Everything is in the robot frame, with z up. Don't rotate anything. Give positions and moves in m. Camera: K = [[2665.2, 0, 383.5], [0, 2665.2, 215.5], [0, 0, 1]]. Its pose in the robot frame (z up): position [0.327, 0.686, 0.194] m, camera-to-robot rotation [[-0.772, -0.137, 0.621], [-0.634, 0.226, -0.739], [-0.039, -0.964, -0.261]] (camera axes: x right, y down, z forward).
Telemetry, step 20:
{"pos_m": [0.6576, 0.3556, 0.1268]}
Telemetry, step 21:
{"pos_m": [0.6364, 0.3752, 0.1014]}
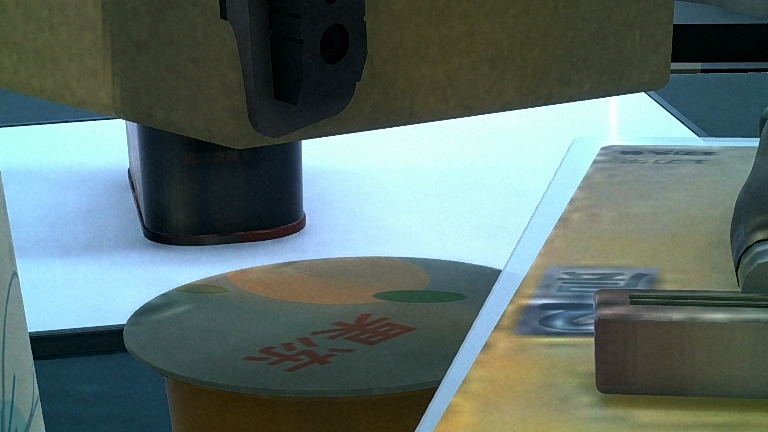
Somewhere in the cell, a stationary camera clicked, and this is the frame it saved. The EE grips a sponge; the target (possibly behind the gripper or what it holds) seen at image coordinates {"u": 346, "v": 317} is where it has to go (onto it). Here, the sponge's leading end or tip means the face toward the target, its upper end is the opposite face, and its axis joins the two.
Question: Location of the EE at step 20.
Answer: [0.6576, 0.3556, 0.1268]

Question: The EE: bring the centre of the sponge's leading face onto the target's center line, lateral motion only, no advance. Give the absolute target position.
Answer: [0.6356, 0.3730, 0.1014]
